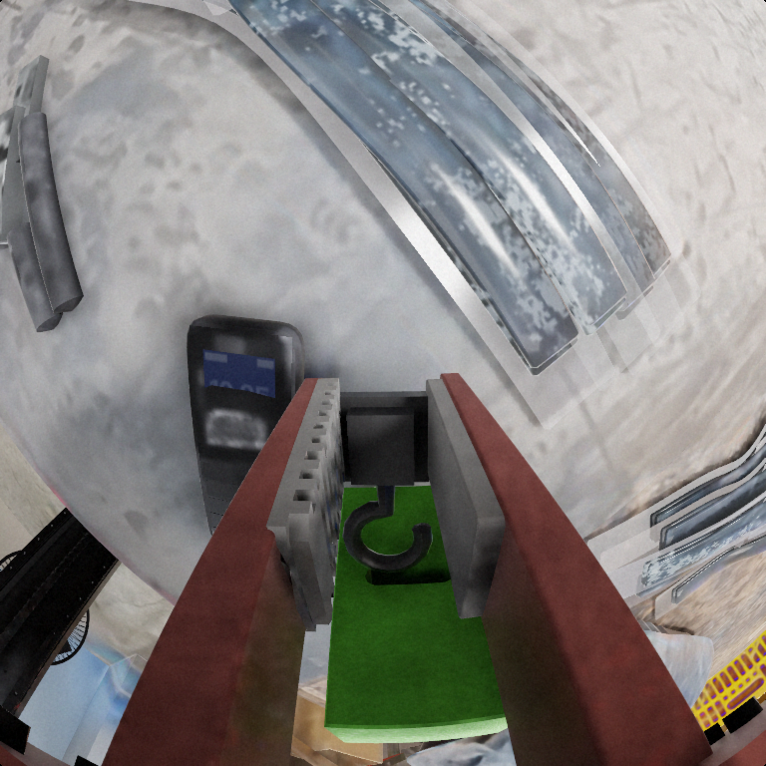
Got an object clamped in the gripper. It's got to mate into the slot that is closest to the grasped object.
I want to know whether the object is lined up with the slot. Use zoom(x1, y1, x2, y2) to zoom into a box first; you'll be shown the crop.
zoom(190, 360, 500, 670)
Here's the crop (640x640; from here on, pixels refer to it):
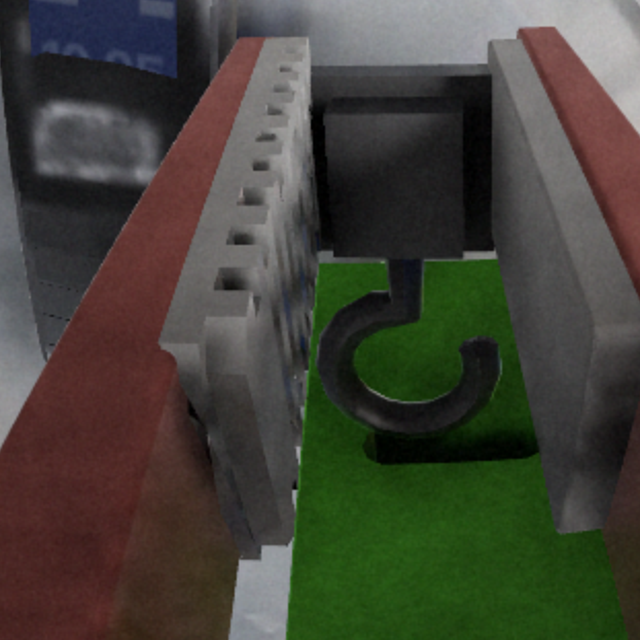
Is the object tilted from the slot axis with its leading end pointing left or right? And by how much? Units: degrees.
1 deg right
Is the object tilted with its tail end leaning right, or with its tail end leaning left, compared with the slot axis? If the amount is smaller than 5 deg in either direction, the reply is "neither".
neither
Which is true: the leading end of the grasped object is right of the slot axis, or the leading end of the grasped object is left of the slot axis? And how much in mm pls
5.0 mm left
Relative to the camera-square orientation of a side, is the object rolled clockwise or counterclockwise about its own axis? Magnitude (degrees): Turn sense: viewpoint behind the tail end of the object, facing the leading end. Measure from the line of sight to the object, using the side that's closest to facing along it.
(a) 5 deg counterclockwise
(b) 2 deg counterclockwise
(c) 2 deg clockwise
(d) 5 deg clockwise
d
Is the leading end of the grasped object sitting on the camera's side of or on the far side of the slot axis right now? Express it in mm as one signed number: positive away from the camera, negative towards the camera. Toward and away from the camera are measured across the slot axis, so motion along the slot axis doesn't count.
-0.2
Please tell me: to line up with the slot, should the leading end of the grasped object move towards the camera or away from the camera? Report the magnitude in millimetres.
0.2 mm away
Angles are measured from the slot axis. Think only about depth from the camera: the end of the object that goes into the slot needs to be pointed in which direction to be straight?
Away from the camera
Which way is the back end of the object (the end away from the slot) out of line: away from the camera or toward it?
Away from the camera
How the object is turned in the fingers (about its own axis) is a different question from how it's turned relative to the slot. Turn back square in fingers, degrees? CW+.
-6°
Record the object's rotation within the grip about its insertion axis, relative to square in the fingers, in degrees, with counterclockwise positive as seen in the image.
-6°
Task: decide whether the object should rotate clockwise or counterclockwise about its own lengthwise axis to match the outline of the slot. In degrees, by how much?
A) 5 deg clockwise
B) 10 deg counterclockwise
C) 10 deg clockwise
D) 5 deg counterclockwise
D
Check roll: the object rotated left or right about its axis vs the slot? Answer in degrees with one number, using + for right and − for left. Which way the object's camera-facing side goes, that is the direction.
-5
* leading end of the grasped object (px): [410, 434]
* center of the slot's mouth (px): [453, 441]
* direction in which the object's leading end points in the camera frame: [0.03, 0.97, 0.23]
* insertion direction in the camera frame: [0.02, 0.87, 0.50]
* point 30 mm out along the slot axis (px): [462, 269]
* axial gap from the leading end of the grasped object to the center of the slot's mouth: 1.7 mm
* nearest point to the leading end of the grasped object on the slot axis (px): [453, 433]
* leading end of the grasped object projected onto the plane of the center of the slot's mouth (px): [410, 442]
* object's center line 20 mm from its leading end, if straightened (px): [407, 328]
